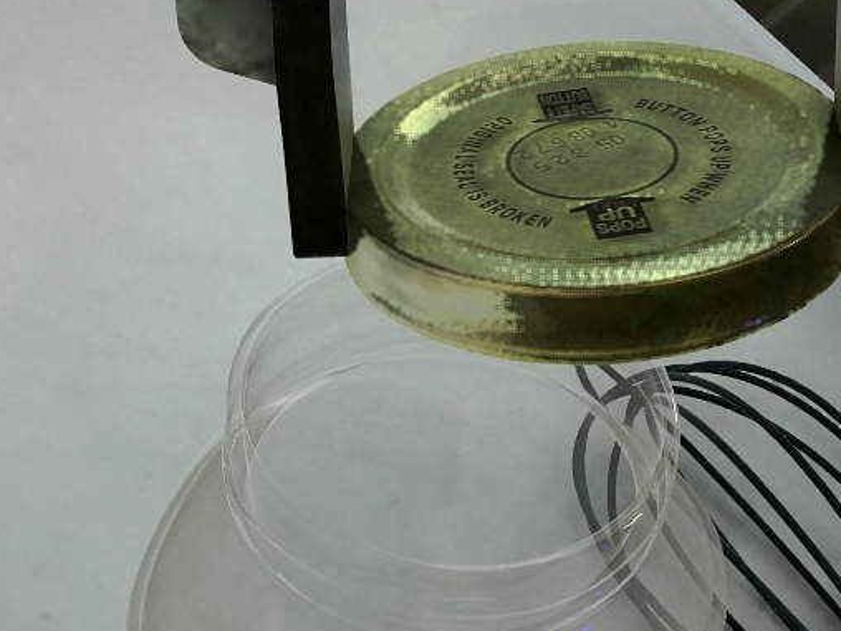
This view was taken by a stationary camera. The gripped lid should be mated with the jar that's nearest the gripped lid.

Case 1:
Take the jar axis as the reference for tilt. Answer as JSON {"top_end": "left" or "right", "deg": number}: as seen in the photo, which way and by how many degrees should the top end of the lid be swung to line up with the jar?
{"top_end": "right", "deg": 10}

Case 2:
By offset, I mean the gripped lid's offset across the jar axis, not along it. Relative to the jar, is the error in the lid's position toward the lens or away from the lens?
Away from the lens

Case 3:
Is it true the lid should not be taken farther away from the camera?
Yes

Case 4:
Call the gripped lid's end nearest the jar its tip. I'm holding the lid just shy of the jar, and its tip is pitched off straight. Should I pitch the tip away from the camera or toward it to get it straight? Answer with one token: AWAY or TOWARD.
AWAY

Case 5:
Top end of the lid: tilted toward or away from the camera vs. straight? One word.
away
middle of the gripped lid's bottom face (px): [596, 227]
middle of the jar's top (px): [453, 395]
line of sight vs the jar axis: 43°
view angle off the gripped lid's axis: 60°
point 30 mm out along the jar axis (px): [474, 229]
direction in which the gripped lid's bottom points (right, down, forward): [0.12, 0.81, 0.57]
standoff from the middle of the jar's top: 1.91 cm
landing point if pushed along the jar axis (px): [578, 330]
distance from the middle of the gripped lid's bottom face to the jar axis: 2.14 cm
